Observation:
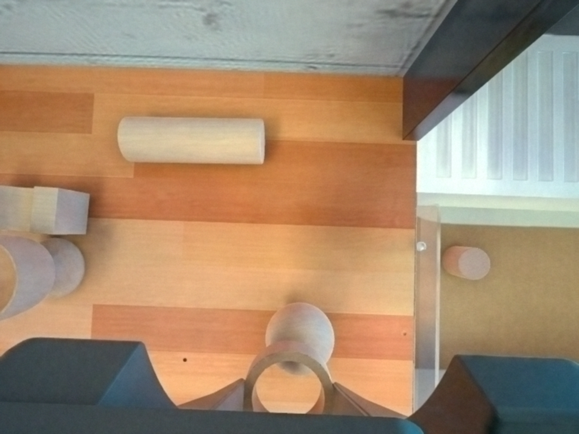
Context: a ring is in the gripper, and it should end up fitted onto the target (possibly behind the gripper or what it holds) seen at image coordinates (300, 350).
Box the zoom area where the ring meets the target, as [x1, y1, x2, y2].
[210, 284, 360, 434]
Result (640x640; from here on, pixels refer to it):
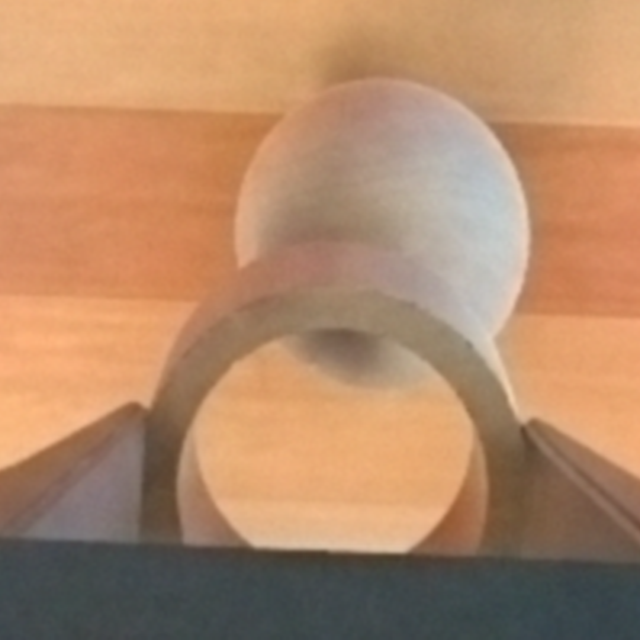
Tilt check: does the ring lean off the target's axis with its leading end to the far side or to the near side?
far side
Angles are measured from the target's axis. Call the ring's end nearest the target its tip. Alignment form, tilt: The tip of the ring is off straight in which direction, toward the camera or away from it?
The tip is off straight by 3° away from the camera.
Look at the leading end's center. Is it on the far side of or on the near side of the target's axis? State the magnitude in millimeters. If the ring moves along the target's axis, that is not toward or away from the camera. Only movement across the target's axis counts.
far side, 10.8 mm
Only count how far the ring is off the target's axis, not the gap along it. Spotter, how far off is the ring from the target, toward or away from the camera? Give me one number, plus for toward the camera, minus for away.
-10.8 mm
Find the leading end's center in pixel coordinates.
(333, 425)
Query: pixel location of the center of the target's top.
(385, 282)
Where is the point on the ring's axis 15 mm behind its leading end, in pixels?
(332, 488)
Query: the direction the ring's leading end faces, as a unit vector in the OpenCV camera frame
[0.00, 0.09, 1.00]
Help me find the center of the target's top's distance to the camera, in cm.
18.3 cm
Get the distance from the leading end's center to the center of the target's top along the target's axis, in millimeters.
14.0 mm
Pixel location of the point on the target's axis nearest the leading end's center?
(389, 327)
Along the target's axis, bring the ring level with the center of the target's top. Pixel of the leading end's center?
(334, 371)
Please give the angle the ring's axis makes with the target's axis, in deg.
3°
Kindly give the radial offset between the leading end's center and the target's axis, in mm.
12.7 mm
